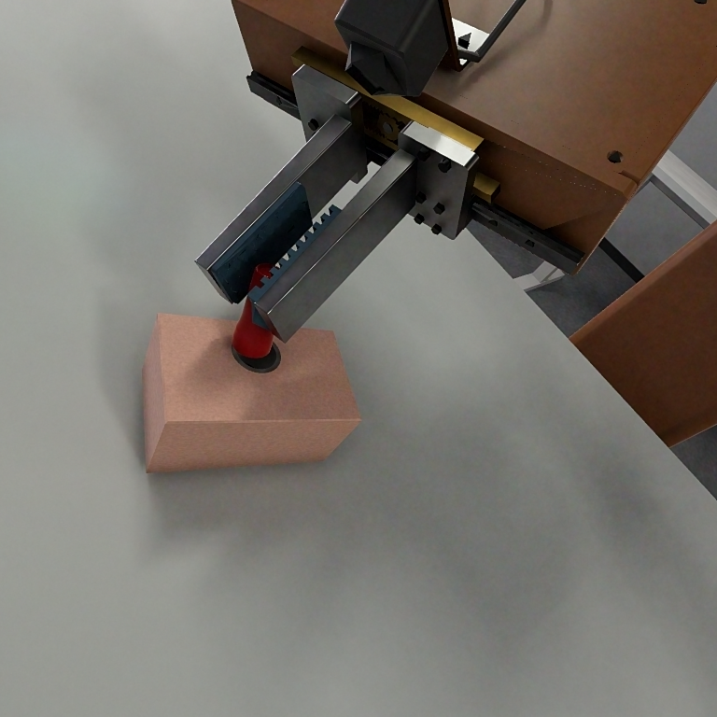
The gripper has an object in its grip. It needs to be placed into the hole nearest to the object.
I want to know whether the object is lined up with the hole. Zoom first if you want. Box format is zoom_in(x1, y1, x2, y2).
zoom_in(180, 250, 320, 390)
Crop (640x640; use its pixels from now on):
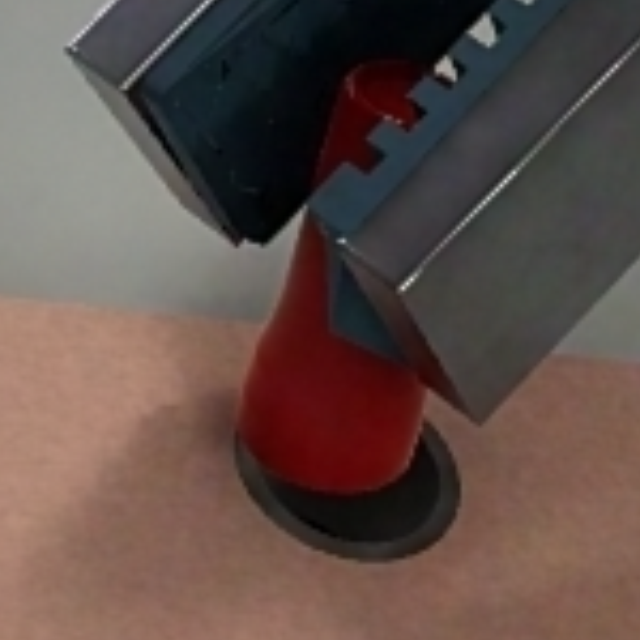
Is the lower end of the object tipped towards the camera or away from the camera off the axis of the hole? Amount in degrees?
towards, 8°
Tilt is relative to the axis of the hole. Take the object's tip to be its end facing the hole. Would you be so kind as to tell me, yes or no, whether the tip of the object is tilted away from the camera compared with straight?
No
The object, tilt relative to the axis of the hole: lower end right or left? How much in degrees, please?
right, 10°
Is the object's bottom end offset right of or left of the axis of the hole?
left
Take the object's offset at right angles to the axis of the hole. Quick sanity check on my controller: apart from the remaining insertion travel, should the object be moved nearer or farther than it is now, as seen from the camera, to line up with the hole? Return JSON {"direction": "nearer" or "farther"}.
{"direction": "farther"}
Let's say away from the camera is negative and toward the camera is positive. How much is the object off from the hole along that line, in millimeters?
+1 mm
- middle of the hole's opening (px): (349, 465)
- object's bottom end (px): (325, 435)
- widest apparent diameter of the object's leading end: 180 px
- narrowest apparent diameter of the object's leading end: 109 px
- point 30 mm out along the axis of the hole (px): (481, 221)
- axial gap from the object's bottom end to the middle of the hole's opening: 3 mm
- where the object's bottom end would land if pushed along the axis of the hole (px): (314, 455)
